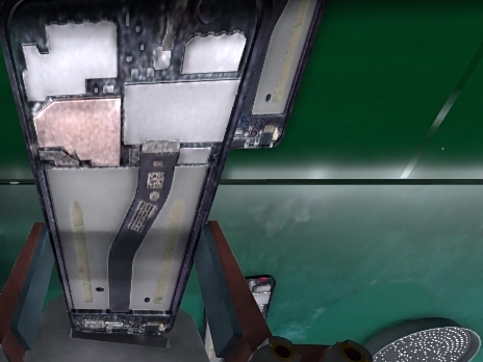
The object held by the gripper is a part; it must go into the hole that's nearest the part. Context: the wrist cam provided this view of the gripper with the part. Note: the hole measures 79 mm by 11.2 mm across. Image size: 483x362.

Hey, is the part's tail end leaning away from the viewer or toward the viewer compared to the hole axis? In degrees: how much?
toward, 16°
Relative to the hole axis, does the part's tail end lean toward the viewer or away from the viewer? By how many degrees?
toward, 16°
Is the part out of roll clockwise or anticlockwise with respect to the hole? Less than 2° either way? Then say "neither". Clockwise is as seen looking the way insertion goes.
neither
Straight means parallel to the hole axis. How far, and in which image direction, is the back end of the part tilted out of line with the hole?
4° to the left
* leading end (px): (120, 330)
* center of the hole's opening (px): (119, 337)
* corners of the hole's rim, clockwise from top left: (71, 327), (168, 338), (170, 348), (69, 337)
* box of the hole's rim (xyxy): [69, 327, 170, 348]
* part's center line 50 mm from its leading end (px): (121, 286)
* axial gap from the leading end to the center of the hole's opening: 7.9 mm
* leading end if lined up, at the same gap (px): (121, 330)
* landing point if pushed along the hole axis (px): (119, 337)
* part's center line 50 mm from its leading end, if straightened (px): (130, 274)
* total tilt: 17°
